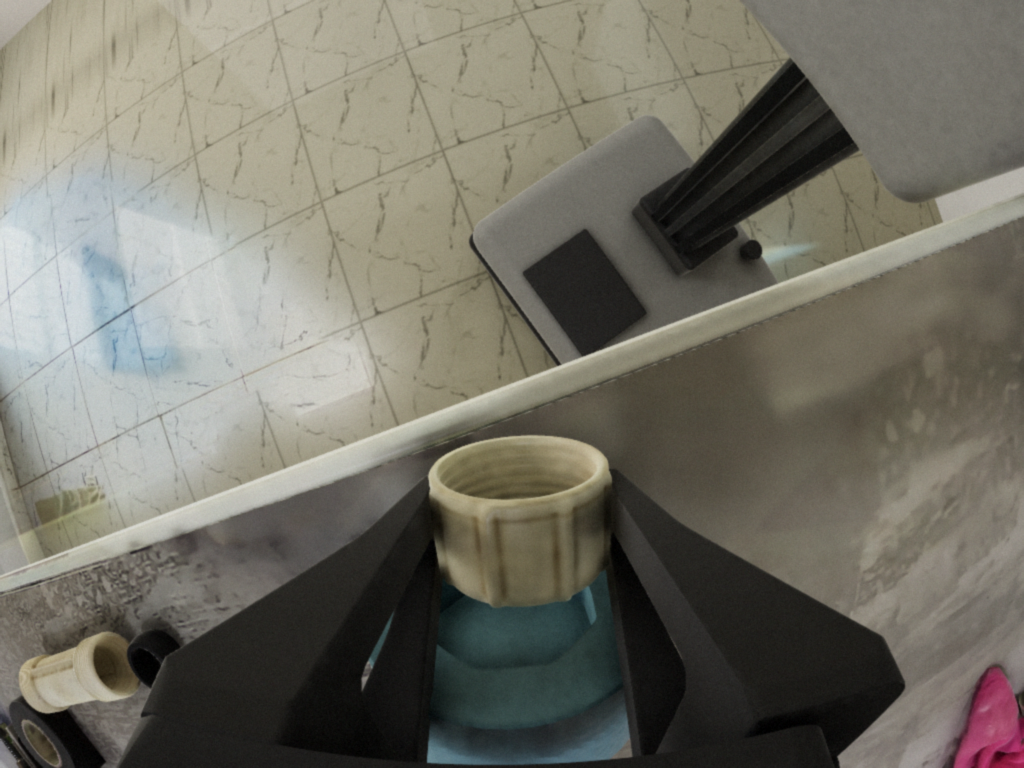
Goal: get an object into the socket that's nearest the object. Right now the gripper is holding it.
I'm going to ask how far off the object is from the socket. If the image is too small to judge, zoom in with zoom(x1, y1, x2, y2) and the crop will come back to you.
zoom(350, 370, 700, 720)
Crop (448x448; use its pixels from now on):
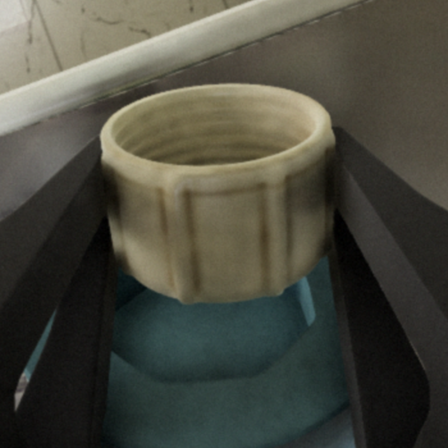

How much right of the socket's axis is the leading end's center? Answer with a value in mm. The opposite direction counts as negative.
5

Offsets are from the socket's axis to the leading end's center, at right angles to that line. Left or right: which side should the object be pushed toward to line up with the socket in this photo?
left

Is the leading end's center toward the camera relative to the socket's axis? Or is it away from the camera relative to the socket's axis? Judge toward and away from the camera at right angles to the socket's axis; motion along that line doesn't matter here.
toward

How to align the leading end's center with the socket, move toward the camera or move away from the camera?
away

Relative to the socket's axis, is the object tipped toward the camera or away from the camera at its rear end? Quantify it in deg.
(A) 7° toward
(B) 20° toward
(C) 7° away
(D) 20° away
C

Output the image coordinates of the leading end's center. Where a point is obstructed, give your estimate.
(224, 248)

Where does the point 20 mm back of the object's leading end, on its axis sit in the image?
(216, 147)

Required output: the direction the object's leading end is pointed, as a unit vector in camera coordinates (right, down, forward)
[0.07, 0.97, 0.22]

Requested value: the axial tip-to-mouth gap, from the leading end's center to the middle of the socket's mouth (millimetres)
13 mm

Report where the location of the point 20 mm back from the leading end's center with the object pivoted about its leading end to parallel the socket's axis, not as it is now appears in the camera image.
(217, 154)

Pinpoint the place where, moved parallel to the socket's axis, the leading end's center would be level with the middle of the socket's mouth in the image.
(227, 300)
